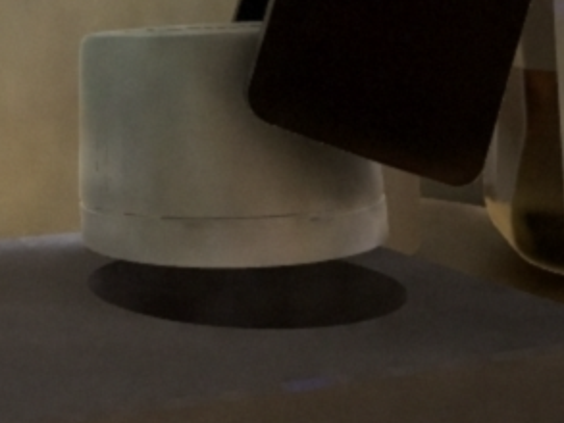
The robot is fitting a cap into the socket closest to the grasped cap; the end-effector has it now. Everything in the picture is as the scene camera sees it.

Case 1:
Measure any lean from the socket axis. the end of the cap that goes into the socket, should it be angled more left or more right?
left

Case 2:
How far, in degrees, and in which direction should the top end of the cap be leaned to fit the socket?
3° to the right

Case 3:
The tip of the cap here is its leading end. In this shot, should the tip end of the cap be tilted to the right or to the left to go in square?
It should be tilted to the left.

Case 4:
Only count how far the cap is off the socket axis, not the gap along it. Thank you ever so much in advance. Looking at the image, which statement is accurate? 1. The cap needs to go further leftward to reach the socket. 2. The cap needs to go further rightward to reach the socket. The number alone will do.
2

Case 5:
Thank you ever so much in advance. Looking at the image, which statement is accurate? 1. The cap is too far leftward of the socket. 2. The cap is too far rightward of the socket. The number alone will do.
1

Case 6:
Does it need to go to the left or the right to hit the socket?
right
